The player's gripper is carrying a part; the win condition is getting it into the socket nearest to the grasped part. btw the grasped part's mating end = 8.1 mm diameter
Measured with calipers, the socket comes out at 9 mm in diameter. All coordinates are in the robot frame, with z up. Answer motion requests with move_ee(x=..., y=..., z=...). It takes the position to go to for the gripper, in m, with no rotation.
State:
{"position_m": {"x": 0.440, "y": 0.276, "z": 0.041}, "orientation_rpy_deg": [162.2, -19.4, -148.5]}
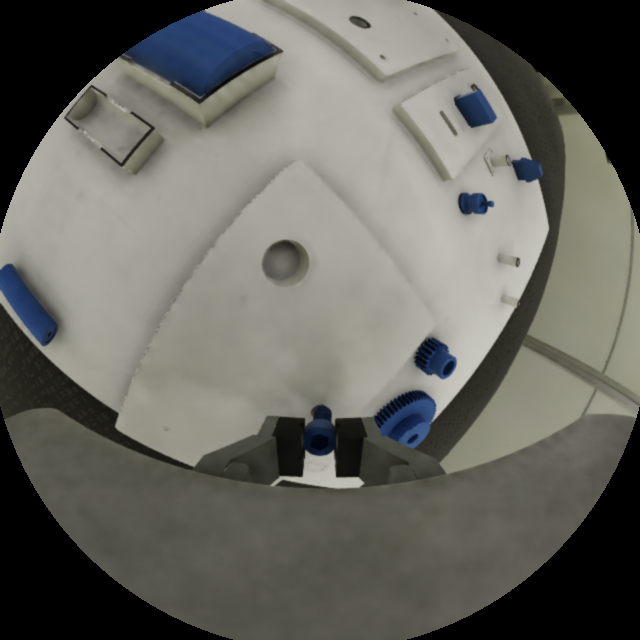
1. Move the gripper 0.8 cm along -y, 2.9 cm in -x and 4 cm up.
move_ee(x=0.411, y=0.268, z=0.081)

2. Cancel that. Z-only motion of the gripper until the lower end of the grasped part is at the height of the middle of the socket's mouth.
move_ee(x=0.440, y=0.276, z=0.036)
